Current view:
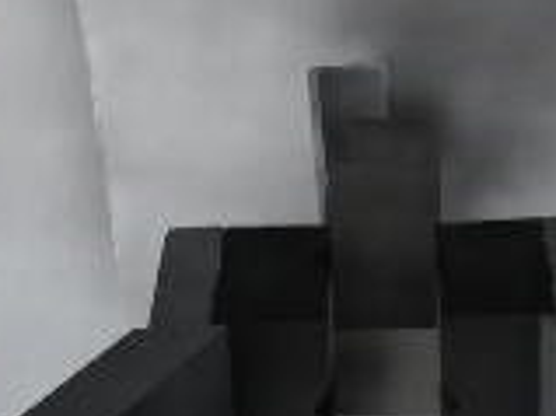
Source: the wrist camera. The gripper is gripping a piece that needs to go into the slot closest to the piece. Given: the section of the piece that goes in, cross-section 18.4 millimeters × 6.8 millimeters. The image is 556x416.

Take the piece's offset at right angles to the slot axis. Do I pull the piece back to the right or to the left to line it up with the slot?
left
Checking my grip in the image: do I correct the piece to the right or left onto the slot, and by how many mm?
Left, 3.6 mm
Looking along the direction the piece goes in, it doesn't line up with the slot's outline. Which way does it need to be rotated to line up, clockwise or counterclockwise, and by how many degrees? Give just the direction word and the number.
counterclockwise 2.1
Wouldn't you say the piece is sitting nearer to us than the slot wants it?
No
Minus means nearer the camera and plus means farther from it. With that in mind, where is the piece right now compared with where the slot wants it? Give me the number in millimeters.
+3.4 mm
